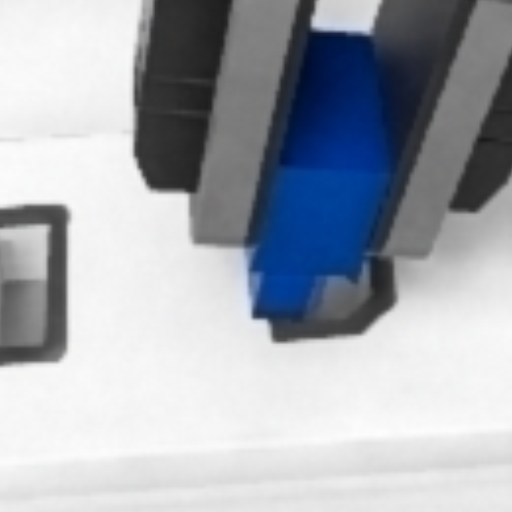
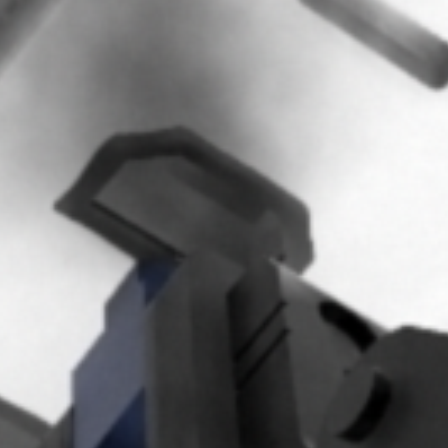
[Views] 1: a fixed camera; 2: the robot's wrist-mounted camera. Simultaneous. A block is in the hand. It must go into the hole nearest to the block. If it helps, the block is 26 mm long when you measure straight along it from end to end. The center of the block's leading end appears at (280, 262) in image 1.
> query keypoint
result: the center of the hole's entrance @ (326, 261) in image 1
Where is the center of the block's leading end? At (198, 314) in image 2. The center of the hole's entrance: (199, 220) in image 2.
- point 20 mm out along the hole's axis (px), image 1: (333, 140)
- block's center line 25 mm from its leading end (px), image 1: (322, 105)
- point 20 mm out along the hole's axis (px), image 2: (184, 358)
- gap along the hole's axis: 5.1 mm
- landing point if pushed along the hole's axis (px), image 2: (202, 280)
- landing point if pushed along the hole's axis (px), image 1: (279, 291)
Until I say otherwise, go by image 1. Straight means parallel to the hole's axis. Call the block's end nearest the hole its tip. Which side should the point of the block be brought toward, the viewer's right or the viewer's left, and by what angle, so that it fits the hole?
The viewer's right, 9°
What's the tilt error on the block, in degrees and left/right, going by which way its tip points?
9° left
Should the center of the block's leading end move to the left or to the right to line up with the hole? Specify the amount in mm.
right, 5.4 mm
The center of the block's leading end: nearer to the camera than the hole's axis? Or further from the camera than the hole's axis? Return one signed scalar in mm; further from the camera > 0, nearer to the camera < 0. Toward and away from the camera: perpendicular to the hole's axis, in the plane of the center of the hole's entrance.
-5.0
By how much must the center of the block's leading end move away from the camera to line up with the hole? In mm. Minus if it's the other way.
5.0
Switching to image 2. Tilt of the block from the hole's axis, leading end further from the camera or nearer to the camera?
further
